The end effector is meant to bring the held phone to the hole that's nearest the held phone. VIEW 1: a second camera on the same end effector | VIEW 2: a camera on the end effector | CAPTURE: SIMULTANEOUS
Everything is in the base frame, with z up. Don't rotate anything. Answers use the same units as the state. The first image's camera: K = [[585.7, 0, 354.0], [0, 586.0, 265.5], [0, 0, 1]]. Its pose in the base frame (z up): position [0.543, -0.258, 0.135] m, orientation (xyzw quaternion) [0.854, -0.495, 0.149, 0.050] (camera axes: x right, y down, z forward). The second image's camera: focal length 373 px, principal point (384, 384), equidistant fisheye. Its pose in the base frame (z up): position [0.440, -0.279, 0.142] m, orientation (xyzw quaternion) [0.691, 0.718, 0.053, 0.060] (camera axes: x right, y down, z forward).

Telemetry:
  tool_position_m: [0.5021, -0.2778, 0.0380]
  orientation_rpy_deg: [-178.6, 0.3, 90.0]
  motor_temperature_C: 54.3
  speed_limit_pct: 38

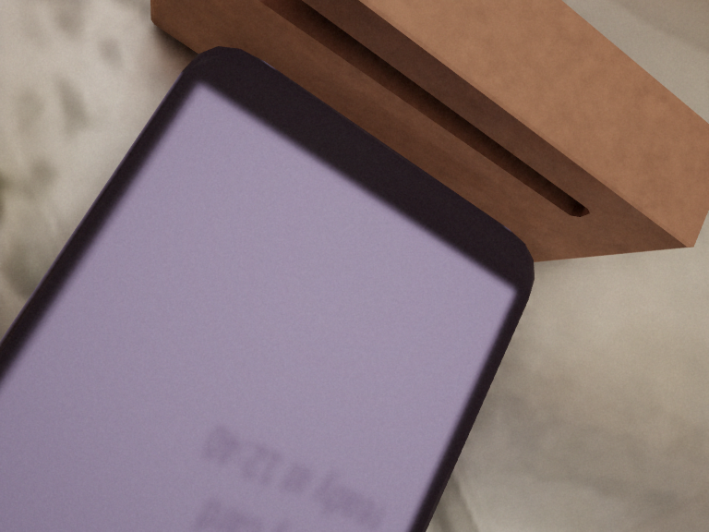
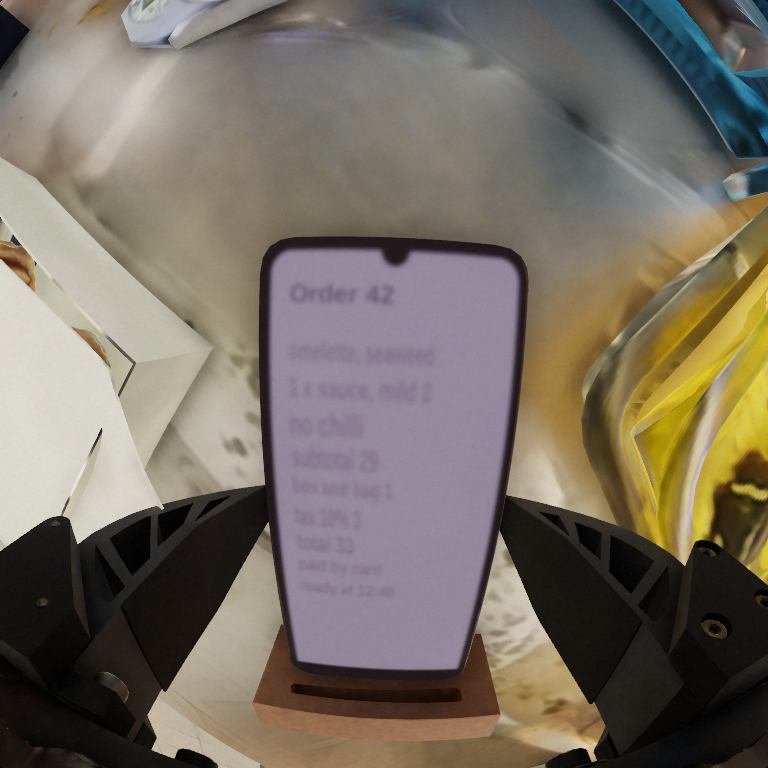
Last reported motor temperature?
54.3 C
